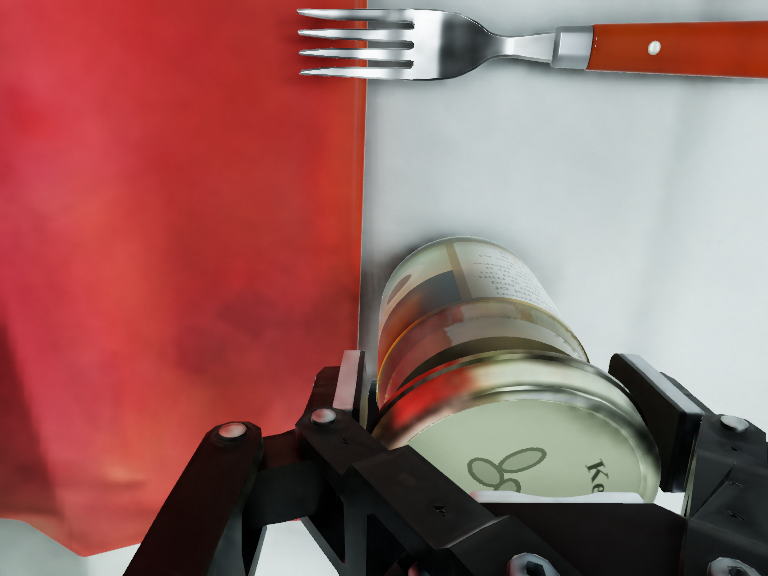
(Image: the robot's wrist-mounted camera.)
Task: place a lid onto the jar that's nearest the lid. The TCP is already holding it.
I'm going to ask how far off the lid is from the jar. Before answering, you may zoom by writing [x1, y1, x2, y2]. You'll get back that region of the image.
[280, 106, 750, 576]
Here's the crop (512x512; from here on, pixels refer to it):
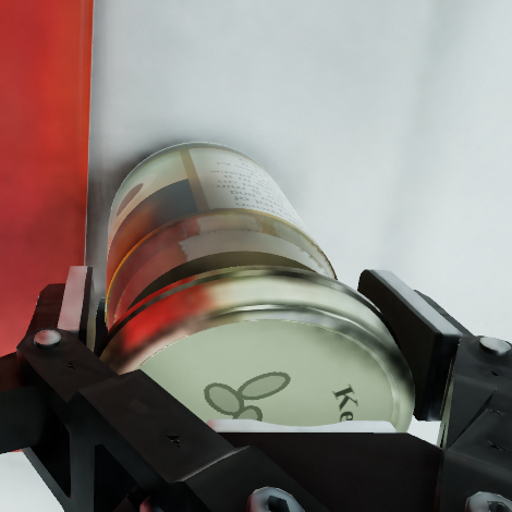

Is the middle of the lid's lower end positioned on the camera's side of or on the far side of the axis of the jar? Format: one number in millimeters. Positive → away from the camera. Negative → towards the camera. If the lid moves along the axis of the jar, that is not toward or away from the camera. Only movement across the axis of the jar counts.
-6.3

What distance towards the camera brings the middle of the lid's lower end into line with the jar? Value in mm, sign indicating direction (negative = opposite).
-6.3

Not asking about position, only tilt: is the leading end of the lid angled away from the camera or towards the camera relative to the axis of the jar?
towards

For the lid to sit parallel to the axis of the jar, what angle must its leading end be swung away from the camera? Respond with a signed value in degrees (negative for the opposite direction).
6

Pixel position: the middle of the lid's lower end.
[240, 389]

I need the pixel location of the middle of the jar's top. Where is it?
[233, 357]

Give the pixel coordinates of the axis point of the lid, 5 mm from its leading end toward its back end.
[245, 406]

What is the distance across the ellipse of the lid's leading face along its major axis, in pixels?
315 px

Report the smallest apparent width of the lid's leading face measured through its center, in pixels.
218 px

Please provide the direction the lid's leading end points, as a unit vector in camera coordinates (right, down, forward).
[0.00, -0.49, 0.87]

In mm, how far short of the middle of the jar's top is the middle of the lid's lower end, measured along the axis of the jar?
19.5 mm

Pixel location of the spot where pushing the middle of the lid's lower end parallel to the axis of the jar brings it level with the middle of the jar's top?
[226, 339]

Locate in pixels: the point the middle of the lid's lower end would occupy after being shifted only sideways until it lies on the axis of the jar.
[247, 408]

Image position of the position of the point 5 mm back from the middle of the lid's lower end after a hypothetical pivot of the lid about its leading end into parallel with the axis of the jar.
[245, 404]
